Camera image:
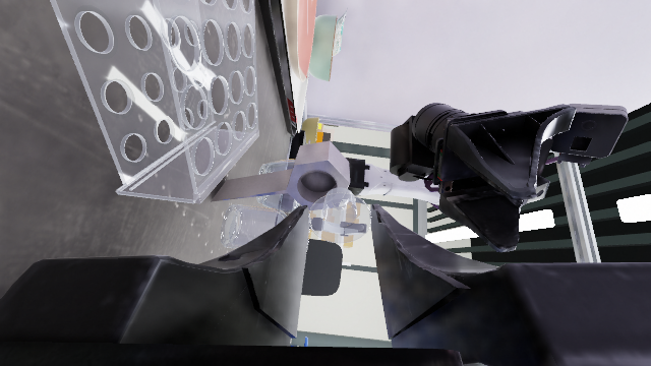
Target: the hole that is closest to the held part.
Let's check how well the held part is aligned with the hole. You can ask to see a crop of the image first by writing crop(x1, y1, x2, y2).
crop(250, 110, 410, 270)
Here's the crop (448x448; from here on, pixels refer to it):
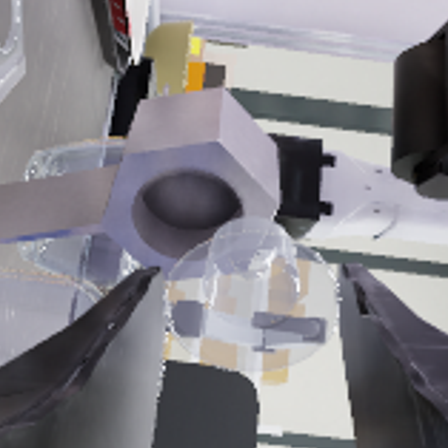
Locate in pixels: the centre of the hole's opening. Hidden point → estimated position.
(187, 216)
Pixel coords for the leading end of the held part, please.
(251, 249)
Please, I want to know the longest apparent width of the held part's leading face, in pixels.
83
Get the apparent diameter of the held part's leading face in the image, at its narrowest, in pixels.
65
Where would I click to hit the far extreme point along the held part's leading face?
(247, 281)
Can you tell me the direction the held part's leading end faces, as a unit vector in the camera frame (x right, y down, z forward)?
[0.04, -0.55, 0.83]
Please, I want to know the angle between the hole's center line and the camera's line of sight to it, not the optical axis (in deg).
34
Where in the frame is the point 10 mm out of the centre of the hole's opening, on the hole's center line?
(184, 240)
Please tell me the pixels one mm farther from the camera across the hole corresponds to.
3.3
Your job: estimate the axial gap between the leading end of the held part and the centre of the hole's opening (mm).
5.3
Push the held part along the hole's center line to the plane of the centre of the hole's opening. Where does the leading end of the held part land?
(251, 237)
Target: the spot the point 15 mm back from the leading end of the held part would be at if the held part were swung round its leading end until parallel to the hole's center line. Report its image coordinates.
(250, 289)
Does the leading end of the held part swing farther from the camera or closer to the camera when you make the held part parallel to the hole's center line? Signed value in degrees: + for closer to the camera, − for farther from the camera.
0
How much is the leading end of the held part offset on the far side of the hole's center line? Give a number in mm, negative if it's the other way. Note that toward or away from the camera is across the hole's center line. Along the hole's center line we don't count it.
4.9
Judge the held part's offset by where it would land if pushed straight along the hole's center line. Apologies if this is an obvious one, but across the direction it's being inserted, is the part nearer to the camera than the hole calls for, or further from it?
further
